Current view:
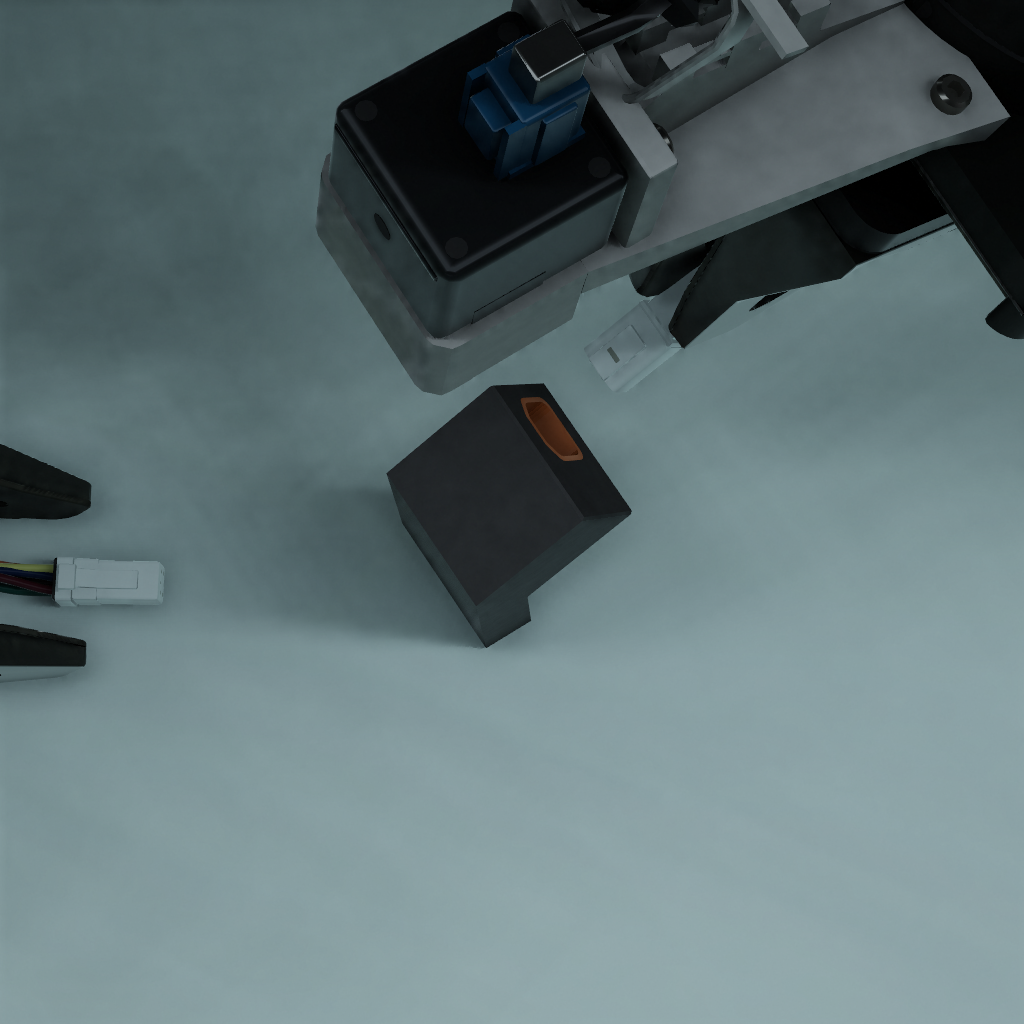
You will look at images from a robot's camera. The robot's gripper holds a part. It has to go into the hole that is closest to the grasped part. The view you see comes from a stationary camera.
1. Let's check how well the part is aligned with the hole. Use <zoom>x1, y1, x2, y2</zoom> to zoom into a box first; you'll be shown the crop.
<zoom>480, 300, 690, 510</zoom>
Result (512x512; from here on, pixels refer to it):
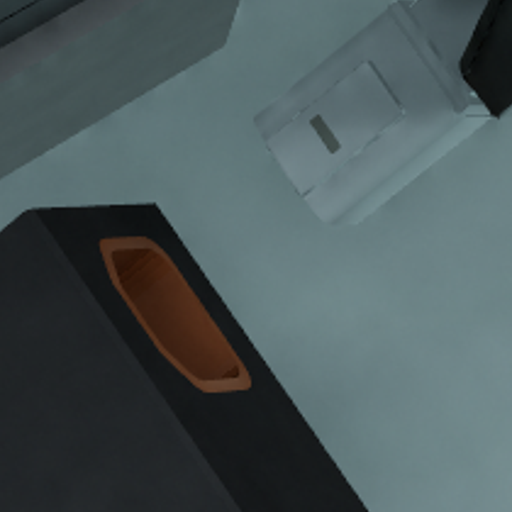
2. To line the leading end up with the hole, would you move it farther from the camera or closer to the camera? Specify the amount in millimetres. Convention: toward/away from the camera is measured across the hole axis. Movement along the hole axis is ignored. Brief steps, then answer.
Leading end at (305, 170), hole at (175, 314)
Gap along the axis ≈ 14.3 mm
Pushed straight in, it lands at (160, 289)
Its miss has a component of 4.2 px farther from the camera
Scale that way ≈ 4.77 px/mm
Offset = 4.2 / 4.77 = 0.9 mm
Answer: 0.9 mm closer
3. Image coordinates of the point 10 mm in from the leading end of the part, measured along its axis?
(409, 86)
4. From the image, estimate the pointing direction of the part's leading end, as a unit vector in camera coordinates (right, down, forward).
[-0.74, 0.58, 0.35]
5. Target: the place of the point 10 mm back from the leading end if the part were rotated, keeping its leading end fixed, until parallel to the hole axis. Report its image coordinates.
(407, 85)
